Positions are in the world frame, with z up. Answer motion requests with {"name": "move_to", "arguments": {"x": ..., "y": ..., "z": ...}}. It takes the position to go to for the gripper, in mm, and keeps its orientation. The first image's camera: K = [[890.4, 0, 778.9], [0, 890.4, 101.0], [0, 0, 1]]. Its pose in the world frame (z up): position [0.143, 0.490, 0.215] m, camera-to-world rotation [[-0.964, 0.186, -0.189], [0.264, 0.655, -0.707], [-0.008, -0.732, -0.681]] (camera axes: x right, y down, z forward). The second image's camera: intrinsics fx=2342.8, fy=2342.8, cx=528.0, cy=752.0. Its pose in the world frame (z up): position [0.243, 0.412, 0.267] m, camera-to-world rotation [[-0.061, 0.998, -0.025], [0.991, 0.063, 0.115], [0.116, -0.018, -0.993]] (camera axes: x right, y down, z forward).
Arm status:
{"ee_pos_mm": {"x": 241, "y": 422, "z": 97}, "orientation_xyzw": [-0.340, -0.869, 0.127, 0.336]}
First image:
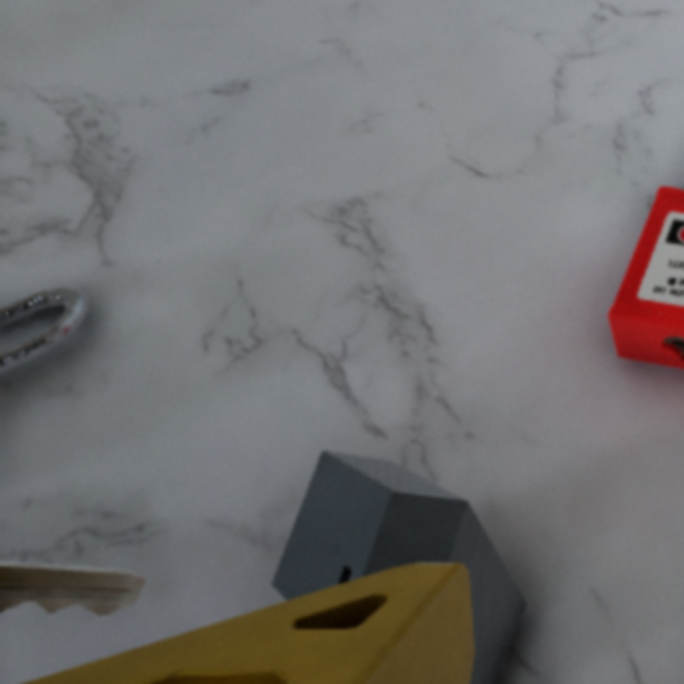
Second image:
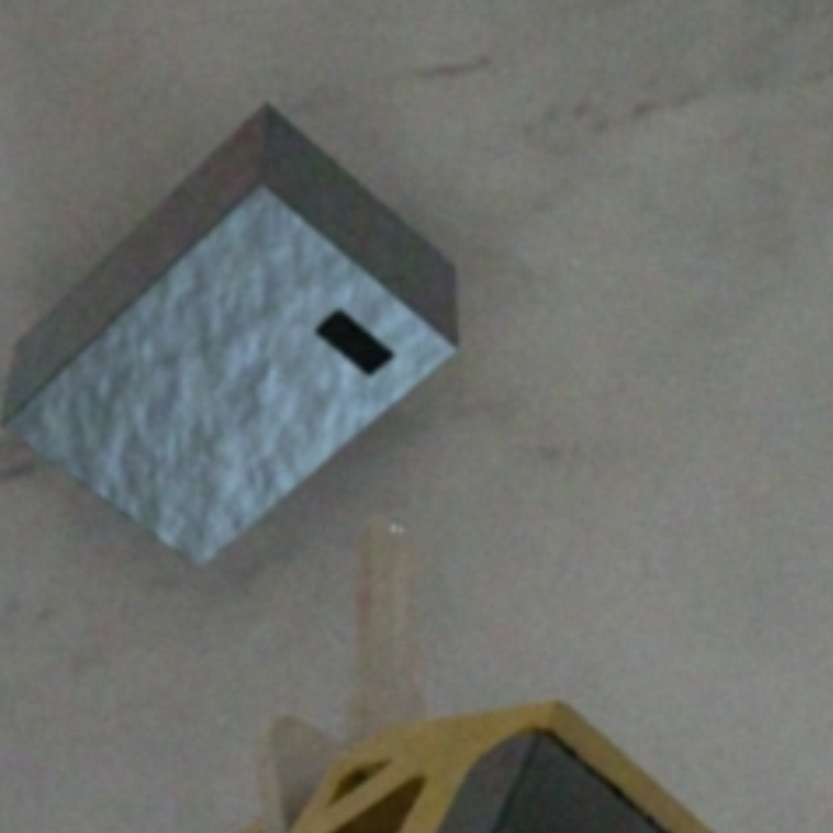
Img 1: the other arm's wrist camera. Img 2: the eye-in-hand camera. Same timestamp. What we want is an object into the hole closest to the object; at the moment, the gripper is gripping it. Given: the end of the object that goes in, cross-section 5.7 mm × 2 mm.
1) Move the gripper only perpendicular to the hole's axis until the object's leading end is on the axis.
{"name": "move_to", "arguments": {"x": 243, "y": 419, "z": 95}}
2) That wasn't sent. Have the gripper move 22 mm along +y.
{"name": "move_to", "arguments": {"x": 241, "y": 444, "z": 97}}
